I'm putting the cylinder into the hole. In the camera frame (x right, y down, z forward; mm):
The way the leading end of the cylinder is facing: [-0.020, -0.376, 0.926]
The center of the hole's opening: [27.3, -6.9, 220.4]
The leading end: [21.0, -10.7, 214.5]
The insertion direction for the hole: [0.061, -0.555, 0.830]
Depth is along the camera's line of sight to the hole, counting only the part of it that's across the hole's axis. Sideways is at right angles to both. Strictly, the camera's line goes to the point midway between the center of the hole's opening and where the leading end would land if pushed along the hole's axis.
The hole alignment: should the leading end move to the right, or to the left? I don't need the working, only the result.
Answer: right
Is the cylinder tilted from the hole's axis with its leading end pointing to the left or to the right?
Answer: left
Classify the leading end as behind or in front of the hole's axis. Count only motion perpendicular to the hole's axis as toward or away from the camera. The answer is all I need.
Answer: in front
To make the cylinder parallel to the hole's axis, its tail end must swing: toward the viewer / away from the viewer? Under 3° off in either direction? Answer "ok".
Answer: away
